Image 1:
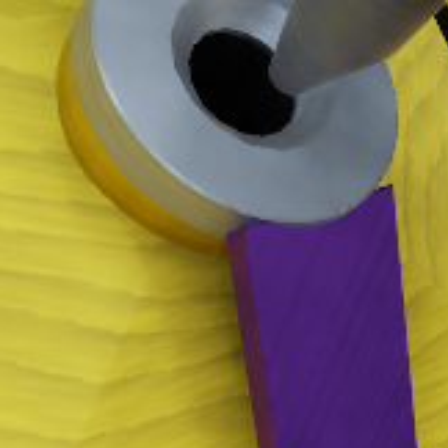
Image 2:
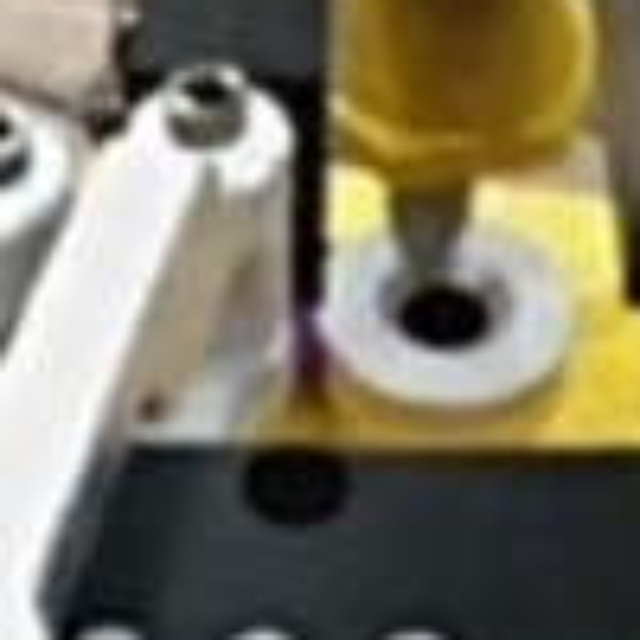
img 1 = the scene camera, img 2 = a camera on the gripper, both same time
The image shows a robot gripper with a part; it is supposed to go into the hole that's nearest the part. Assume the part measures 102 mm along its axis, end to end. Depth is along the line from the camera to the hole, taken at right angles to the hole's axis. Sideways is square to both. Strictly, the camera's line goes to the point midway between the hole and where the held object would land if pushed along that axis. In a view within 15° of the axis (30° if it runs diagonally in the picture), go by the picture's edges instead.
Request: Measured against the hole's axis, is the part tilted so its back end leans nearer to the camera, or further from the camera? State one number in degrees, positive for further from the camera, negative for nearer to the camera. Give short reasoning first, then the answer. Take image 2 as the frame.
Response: If it were straight, the part would be seen about 43° from end-on
It's seen about 39° from end-on
Its back end leans 43 - 39 = 4° nearer to the camera, so its leading end points further from the camera
Final answer: -4

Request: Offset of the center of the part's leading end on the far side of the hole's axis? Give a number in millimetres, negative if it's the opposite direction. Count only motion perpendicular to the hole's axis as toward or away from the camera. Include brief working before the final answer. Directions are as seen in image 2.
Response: Image 2: leading end at [422, 276], hole at [446, 302]
Image 1: leading end at [286, 77], hole at [255, 68]
Let g be the gap along the axis, d the offset away from image 2's camera, and s the offset to the right in image 2
s ≈ -2.9 mm
In image 2 it looks 2.6 mm out along the axis: 0.67 g + 0.74 d + 0.01 s = 2.6
In image 1 it looks 1.3 mm out along the axis: 0.64 g - 0.69 d + 0.35 s = 1.3
Solving: g = 3.8 mm, d = 0.1 mm
Final answer: 0.1
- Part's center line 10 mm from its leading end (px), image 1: [341, 19]
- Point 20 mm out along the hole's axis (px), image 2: [457, 177]
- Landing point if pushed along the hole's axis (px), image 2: [421, 299]
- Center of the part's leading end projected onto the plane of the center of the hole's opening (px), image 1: [269, 97]

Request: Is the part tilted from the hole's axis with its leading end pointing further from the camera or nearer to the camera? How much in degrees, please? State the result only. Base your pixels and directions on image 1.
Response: Nearer, 4 deg
